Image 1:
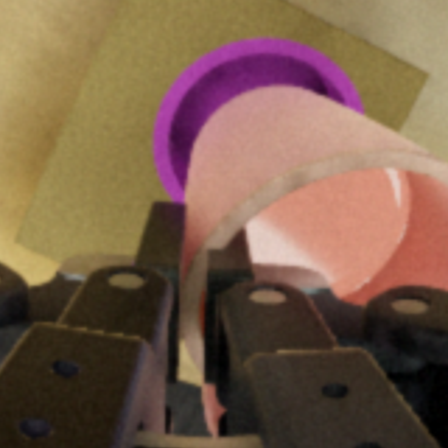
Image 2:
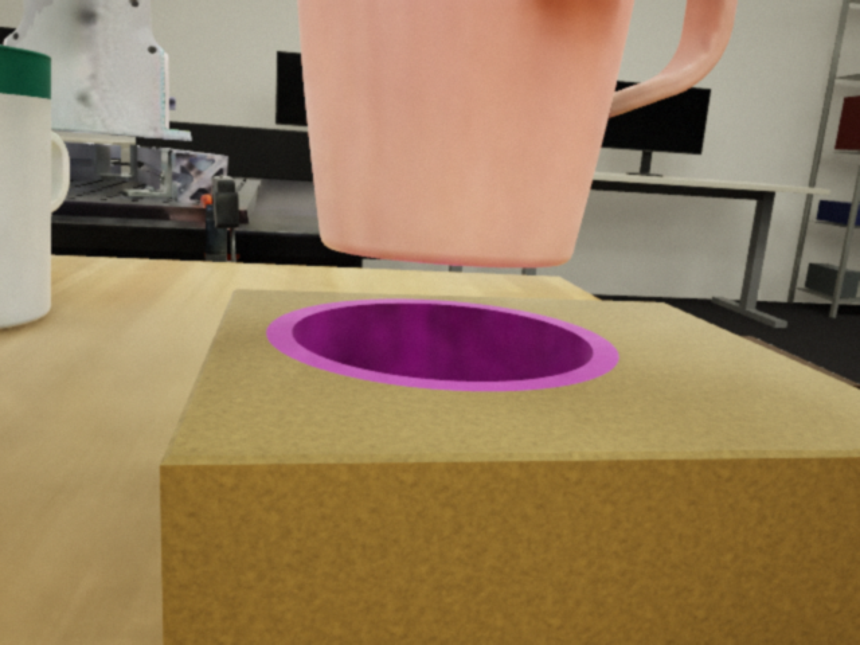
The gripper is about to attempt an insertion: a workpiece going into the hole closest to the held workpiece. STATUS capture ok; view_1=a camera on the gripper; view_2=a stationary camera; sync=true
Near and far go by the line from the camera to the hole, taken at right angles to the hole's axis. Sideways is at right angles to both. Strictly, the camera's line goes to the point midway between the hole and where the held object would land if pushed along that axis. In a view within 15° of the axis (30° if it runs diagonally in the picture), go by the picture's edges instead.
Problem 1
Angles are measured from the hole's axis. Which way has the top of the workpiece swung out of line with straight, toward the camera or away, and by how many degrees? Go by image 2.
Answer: Away from the camera, 3°
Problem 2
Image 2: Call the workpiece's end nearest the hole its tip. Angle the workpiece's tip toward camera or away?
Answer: away
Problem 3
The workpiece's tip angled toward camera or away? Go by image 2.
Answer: toward
